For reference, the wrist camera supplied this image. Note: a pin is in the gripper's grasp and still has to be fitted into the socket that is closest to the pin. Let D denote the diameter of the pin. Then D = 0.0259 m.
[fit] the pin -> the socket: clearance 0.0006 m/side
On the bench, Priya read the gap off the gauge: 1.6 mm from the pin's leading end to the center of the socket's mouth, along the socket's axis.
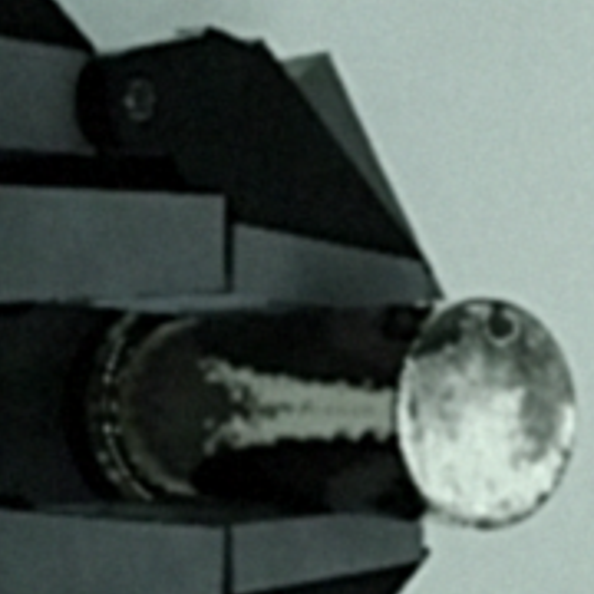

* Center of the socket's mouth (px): (163, 407)
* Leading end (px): (176, 405)
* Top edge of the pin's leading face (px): (190, 296)
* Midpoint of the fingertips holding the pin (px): (312, 409)
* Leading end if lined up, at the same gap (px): (169, 408)
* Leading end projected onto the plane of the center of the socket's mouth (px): (170, 404)
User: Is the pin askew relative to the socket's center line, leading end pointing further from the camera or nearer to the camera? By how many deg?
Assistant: Further, 4 degrees
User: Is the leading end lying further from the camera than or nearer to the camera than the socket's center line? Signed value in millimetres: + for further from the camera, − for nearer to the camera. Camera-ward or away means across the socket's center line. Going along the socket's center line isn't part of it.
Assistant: +1
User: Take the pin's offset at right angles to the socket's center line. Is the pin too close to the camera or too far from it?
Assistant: Too far
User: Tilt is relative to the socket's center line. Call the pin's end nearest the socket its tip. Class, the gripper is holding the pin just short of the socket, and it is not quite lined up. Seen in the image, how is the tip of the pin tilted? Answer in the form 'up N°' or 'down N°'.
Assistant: down 3°
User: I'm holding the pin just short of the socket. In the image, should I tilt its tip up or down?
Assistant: Up
